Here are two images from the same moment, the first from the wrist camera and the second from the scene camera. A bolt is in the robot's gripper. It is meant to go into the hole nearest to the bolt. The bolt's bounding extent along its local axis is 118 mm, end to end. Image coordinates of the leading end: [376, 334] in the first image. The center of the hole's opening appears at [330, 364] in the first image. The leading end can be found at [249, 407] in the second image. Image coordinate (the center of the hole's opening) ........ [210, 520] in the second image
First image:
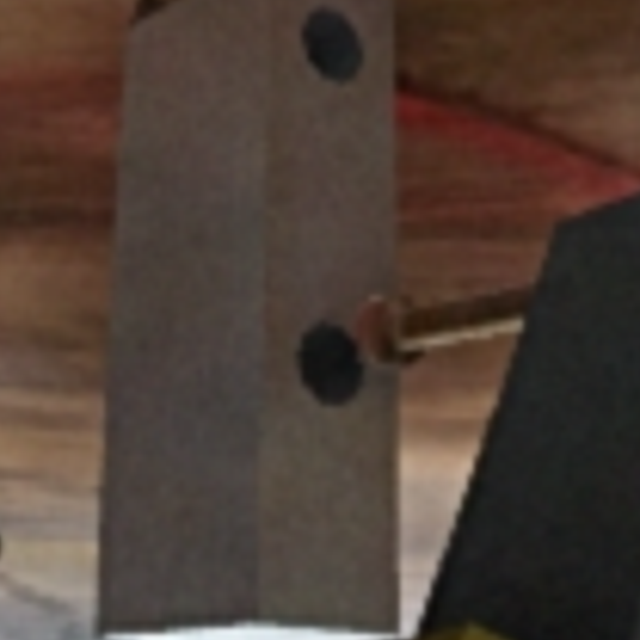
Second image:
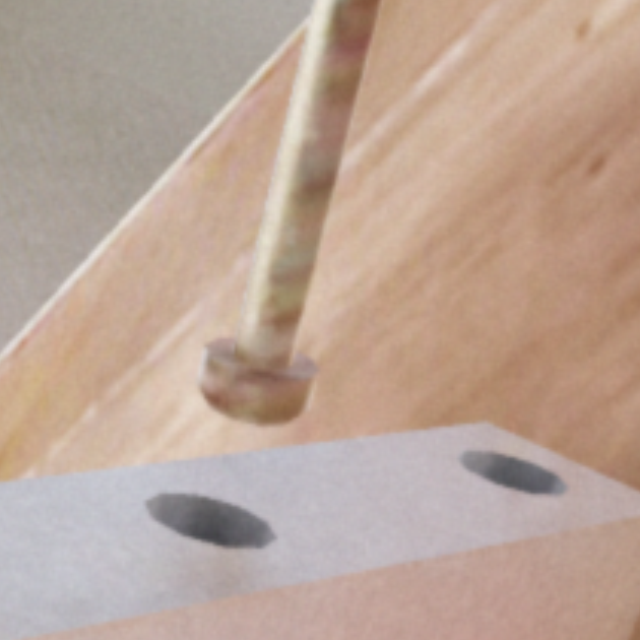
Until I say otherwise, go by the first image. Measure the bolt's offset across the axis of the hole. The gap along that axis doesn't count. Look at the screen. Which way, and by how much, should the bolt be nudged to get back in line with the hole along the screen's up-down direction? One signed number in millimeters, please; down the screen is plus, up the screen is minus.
+1.9 mm
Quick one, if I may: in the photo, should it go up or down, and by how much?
Down, 1.9 mm
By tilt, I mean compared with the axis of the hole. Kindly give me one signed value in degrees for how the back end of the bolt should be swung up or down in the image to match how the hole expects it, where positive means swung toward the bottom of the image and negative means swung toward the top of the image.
-4°
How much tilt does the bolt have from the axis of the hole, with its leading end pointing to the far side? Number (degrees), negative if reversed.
1
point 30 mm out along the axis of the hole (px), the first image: [512, 310]
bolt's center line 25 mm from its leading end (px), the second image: [330, 75]
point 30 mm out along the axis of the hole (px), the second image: [322, 131]
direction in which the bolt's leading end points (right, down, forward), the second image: [-0.15, 0.86, 0.48]
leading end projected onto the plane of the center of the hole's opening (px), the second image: [219, 514]
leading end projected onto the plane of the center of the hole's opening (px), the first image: [326, 349]
